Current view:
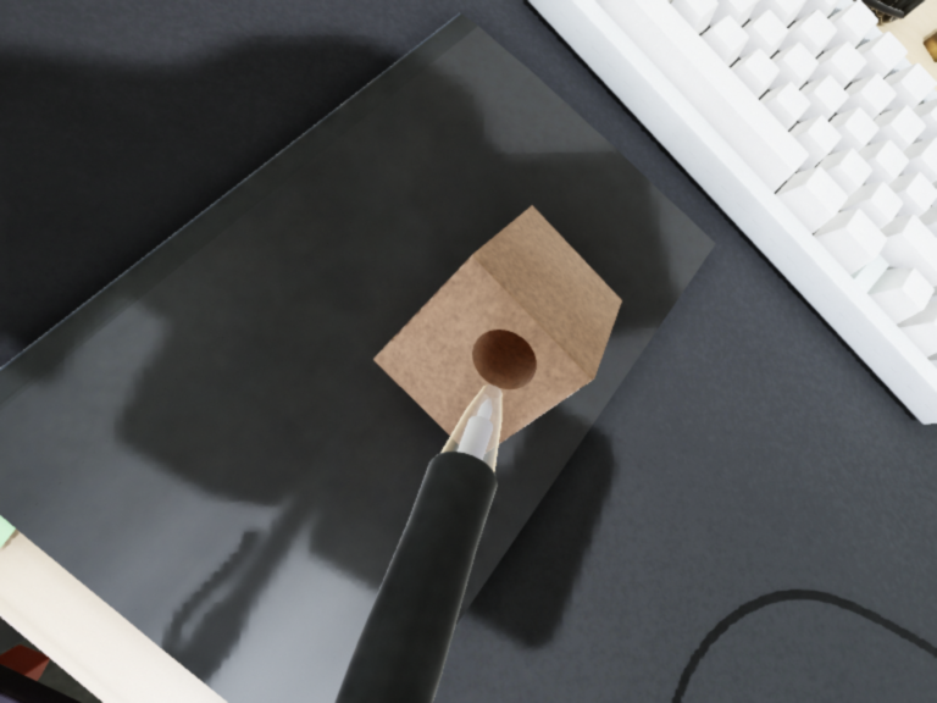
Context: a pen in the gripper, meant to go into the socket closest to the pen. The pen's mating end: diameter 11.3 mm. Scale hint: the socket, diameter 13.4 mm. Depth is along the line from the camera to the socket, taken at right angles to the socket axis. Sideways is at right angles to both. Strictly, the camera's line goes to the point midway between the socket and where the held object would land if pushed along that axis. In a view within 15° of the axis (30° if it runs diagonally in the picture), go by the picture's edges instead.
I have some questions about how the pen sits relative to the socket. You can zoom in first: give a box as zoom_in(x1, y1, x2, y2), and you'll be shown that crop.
zoom_in(340, 300, 650, 610)
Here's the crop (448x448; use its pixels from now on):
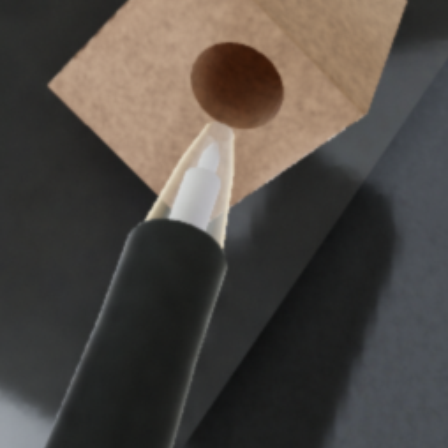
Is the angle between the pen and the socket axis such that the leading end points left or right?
Left
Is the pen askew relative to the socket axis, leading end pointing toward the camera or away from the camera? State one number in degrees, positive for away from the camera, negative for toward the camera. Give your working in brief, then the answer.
If it were straight, the pen would be seen about 37° from end-on
It's seen about 52° from end-on
Its back end leans 52 - 37 = 15° away from the camera, so its leading end points toward the camera
Answer: -15
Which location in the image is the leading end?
[219, 131]
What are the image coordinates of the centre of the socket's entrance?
[236, 86]
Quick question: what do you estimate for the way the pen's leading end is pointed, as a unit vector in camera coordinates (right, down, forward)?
[0.29, -0.70, 0.66]
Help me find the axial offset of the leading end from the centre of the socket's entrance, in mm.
11.3
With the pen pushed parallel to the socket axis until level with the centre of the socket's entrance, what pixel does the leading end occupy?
[246, 89]
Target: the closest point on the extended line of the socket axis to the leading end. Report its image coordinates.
[207, 128]
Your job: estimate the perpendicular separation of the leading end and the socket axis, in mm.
1.5
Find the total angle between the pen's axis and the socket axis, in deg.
18
